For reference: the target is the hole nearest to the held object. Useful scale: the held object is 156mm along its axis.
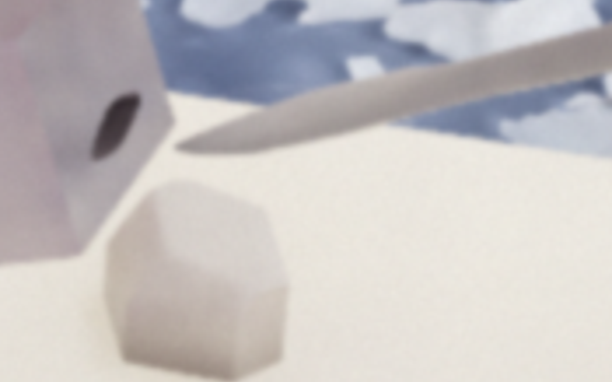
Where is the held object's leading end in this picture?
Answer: (175, 147)
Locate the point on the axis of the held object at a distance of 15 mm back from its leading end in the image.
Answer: (397, 98)
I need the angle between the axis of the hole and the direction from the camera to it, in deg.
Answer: 66°
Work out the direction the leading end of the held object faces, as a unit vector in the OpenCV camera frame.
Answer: [-0.78, 0.22, 0.58]
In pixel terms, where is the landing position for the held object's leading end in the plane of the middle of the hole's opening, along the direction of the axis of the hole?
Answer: (123, 153)
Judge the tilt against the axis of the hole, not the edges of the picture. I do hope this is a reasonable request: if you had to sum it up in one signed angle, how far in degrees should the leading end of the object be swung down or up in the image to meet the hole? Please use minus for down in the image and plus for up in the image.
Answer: +5°
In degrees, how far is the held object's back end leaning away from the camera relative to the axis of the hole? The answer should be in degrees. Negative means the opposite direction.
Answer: -13
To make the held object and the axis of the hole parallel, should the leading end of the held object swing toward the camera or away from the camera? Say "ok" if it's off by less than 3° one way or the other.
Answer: toward
